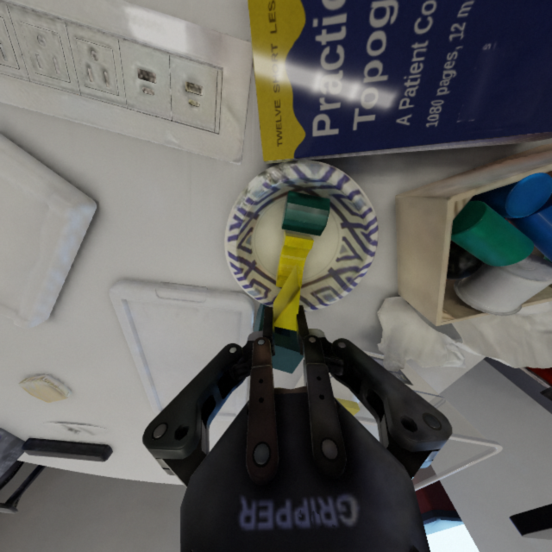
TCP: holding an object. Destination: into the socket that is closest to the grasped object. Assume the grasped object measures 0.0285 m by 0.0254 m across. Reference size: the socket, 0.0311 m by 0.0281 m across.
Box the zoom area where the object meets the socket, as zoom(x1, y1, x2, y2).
zoom(210, 220, 370, 380)
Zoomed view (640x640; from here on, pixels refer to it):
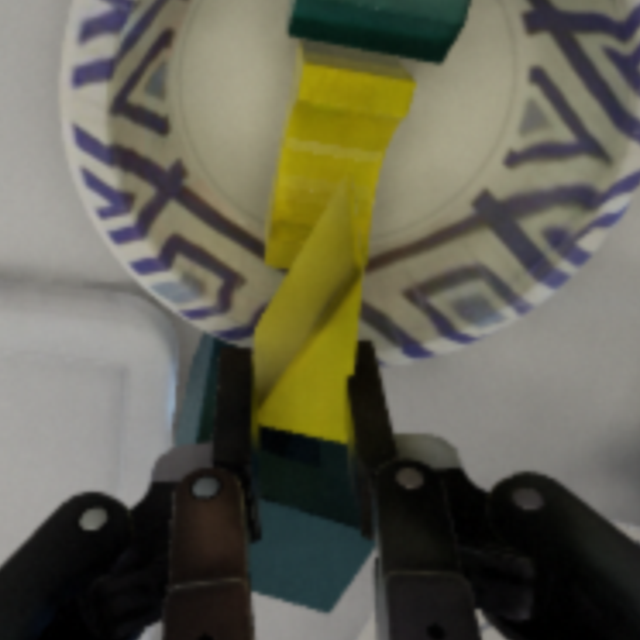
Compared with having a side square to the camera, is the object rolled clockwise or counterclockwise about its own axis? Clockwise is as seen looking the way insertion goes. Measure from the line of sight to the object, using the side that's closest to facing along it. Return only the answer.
counterclockwise
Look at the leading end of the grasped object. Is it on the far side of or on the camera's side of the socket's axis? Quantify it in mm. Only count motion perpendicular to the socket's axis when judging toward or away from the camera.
8.2 mm to the camera's side
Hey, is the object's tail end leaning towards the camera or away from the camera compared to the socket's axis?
towards
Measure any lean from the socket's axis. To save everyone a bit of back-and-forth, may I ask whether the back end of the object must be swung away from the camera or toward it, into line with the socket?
Away
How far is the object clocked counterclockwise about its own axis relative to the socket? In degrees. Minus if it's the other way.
7
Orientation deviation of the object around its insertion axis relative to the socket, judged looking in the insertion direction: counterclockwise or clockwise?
counterclockwise
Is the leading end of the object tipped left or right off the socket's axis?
left
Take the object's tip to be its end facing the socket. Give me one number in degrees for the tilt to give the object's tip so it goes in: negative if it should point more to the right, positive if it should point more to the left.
-5°
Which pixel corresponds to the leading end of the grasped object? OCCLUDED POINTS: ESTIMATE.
(297, 384)
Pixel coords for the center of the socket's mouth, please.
(272, 411)
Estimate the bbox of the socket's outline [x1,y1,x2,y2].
[220, 361, 320, 469]
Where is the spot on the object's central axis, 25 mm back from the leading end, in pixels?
(338, 328)
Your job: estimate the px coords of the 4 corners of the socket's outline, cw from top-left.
(230, 361), (316, 390), (320, 469), (220, 437)
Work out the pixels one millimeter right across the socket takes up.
3.6
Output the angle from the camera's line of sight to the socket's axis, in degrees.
51
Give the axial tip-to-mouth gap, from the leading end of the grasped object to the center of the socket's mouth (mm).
18.3
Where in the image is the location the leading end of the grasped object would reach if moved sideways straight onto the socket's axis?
(297, 363)
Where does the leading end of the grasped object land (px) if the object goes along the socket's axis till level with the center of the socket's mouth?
(271, 433)
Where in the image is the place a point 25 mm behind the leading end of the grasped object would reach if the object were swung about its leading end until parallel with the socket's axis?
(337, 308)
